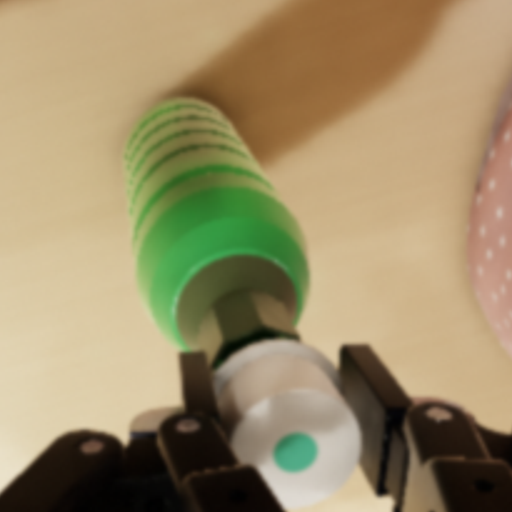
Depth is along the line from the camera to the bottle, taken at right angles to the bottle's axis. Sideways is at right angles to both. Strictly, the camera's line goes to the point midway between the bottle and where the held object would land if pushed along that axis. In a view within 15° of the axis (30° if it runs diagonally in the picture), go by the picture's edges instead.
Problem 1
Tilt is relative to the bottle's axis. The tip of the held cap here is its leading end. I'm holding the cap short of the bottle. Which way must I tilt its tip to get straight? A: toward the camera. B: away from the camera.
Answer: A
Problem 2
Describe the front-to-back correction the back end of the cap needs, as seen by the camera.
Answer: Leaning away from the camera
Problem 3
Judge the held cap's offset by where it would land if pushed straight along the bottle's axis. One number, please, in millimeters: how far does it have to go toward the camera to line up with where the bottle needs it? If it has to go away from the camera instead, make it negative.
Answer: -2.5 mm
